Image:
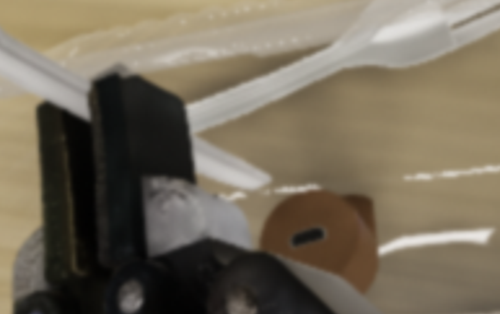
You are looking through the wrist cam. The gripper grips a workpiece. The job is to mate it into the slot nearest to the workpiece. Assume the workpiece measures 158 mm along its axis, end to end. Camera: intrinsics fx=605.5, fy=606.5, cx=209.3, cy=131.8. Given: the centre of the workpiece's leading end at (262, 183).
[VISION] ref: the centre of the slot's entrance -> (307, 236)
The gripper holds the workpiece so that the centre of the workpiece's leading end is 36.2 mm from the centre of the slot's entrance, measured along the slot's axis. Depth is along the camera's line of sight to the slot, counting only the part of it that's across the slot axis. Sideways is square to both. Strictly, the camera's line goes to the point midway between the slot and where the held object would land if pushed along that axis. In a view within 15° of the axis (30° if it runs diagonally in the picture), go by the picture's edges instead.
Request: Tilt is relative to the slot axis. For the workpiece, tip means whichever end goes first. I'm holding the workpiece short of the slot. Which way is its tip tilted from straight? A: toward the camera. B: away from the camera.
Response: B
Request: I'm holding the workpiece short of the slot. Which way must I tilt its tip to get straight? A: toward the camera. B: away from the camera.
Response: A
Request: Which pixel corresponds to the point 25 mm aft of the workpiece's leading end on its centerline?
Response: (209, 159)
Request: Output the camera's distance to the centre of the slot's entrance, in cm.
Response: 20.1 cm
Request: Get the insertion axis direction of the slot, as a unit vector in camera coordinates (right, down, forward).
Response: [0.48, 0.51, 0.71]
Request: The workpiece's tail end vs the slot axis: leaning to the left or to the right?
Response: left
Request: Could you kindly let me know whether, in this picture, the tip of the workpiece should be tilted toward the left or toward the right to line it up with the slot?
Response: The tip should be tilted toward the left.
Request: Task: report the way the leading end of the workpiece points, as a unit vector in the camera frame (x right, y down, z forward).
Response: [0.59, 0.31, 0.74]
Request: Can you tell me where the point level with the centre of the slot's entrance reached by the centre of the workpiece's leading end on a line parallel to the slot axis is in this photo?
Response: (308, 234)
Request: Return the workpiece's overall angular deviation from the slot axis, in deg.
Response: 14
